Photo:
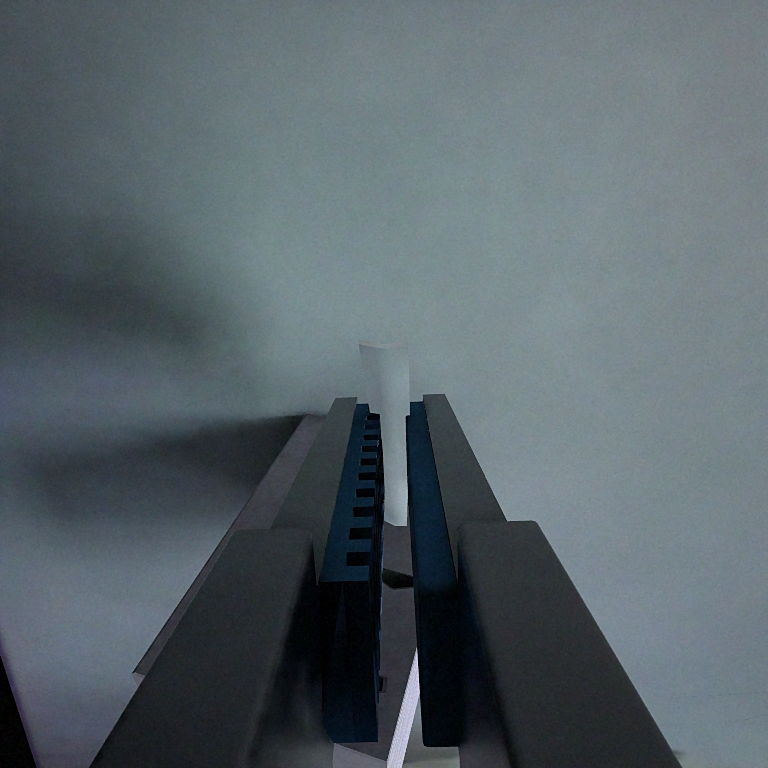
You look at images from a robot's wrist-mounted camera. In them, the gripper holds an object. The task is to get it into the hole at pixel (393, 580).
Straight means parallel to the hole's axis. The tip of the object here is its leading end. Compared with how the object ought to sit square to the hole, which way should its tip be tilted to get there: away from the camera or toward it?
Toward it
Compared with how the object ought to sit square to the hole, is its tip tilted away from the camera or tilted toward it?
Away from the camera
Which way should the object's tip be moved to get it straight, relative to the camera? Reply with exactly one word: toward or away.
toward
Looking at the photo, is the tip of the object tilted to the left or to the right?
To the right.
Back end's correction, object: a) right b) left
a
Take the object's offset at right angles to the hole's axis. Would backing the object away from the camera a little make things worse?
Yes
